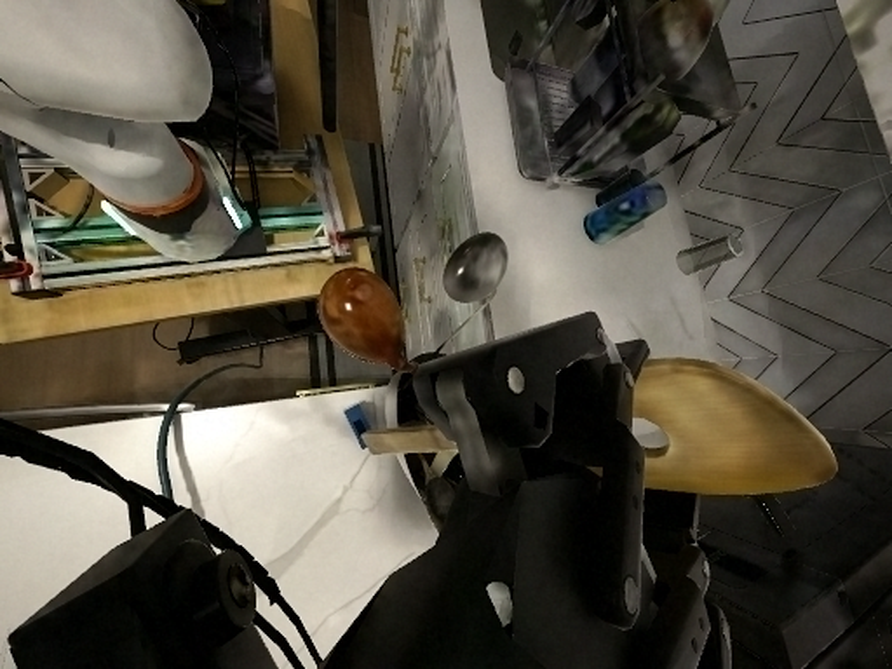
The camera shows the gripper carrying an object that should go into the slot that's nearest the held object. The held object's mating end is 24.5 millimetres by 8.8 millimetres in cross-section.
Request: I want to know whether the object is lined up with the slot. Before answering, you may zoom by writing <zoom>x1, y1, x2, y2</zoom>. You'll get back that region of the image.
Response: <zoom>300, 370, 480, 550</zoom>
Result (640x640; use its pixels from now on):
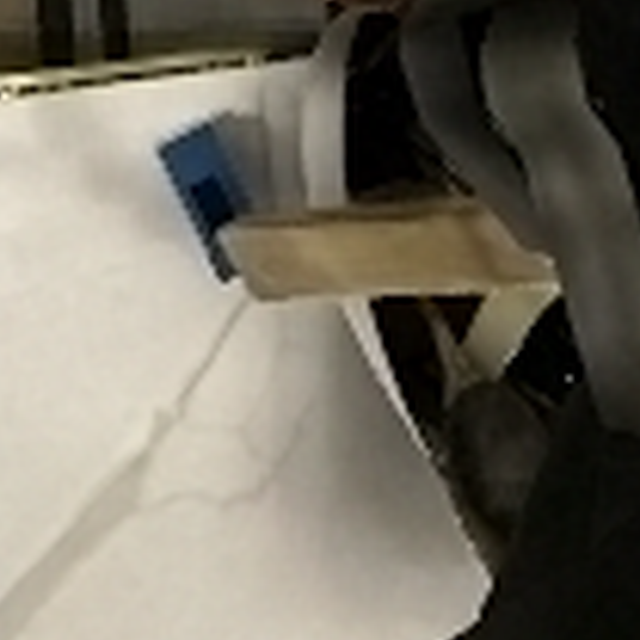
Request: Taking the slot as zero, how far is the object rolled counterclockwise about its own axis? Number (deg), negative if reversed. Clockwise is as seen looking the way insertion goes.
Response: +4
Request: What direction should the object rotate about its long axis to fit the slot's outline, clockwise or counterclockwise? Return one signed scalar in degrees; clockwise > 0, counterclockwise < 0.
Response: +4
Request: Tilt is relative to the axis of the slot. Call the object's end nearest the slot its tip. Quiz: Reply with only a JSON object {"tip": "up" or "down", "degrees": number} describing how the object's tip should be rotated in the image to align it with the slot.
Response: {"tip": "up", "degrees": 9}
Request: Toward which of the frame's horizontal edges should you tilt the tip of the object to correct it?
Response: Toward the top edge
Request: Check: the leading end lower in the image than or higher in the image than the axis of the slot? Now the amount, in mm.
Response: Unclear from this view: somewhere between 2.0 mm higher and 9.0 mm lower. A closer look or another angle would help.
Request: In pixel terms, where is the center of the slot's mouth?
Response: (217, 211)
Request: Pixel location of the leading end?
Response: (244, 258)
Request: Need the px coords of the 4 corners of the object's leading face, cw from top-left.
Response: (213, 235), (236, 217), (273, 280), (251, 299)
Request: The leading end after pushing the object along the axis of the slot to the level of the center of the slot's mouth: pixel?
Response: (217, 212)
